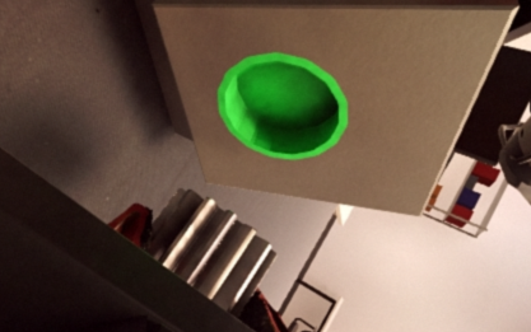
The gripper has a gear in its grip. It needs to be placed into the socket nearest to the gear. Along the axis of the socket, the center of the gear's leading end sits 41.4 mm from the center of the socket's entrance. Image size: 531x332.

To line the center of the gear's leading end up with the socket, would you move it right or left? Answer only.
Right
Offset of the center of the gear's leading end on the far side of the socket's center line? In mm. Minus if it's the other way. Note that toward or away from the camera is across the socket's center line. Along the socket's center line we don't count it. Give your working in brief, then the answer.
Leading end at (226, 224), socket at (279, 113)
Gap along the axis ≈ 41.4 mm
Pushed straight in, it lands at (256, 143)
Its miss has a component of 36.6 px farther from the camera
Scale that way ≈ 1.82 px/mm
Offset = 36.6 / 1.82 = 20.1 mm
Final answer: +20.1
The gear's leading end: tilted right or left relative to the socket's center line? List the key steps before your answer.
Leading end at (226, 224)
20 mm back along its center line: (194, 271)
If it were straight, that would be at (208, 273)
The difference has a component of 14.6 px left
At about 2.97 px/mm, that's 14.6 / 2.97 = 4.9 mm
Its back end leans asin(4.9 / 20) = 14° that way, so its leading end points right
Final answer: Right
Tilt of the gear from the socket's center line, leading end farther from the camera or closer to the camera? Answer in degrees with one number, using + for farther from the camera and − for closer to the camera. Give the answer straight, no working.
-18
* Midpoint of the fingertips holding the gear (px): (201, 248)
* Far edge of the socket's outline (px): (265, 150)
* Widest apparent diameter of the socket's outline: 116 px
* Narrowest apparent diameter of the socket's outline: 90 px
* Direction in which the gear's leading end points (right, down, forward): [0.56, -0.79, 0.27]
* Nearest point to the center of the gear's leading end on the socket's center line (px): (249, 198)
